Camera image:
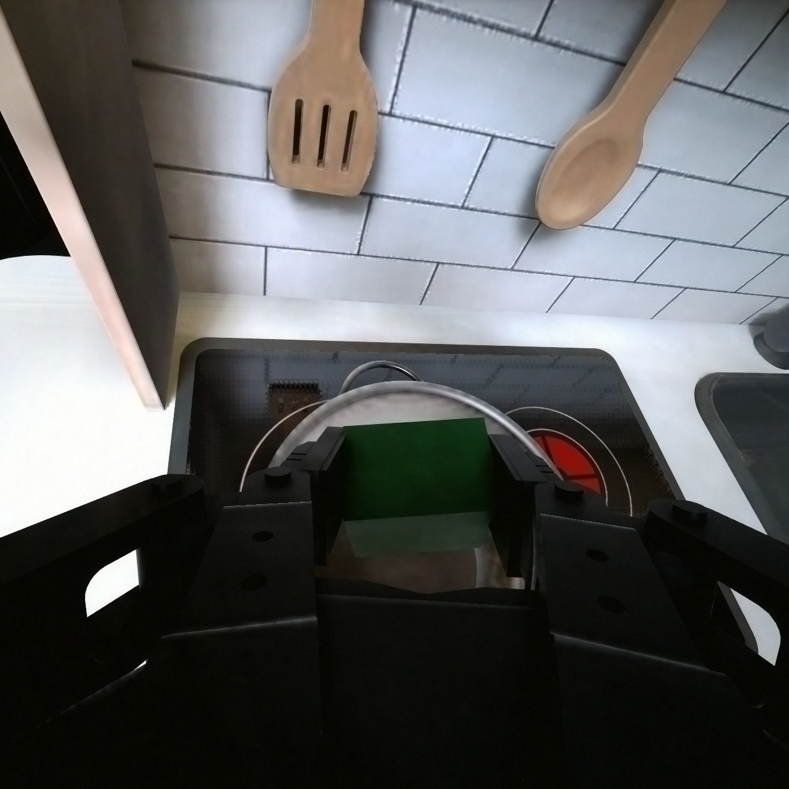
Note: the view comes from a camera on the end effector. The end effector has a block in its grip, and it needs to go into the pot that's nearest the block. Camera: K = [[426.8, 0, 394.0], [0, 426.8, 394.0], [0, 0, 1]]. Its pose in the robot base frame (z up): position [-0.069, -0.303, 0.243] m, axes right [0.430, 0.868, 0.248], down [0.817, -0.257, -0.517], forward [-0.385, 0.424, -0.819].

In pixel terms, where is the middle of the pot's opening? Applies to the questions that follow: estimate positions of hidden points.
(434, 527)
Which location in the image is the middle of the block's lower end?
(413, 511)
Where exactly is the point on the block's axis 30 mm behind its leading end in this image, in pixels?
(417, 474)
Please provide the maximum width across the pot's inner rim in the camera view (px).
361 px
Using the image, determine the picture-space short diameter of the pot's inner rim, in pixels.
315 px
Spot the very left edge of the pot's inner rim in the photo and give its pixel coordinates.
(261, 515)
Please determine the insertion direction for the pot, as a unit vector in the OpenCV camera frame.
[-0.25, 0.52, 0.82]
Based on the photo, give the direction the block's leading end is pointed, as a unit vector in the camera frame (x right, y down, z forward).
[0.00, 0.56, 0.83]
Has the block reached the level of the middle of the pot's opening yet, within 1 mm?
no
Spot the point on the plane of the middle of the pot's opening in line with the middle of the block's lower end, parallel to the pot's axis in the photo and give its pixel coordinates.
(405, 519)
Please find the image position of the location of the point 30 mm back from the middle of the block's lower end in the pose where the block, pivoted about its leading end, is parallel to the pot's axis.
(445, 478)
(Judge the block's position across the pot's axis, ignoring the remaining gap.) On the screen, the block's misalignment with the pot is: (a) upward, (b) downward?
(a) upward
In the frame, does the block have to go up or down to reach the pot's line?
It has to go down in the frame.
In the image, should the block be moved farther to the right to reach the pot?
Yes
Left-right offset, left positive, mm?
10 mm
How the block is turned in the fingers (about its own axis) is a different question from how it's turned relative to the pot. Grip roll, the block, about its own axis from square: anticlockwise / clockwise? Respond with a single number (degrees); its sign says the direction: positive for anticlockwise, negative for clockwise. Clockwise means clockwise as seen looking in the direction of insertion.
+7
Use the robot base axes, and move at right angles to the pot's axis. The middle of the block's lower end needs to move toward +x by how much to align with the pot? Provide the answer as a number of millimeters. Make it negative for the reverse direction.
+6
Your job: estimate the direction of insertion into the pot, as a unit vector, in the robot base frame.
[0.00, 0.00, -1.00]
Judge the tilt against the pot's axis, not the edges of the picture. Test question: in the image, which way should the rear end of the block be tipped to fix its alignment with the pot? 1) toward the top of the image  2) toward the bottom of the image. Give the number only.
2
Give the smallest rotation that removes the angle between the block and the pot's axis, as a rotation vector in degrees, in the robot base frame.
[-12, 8, 0]
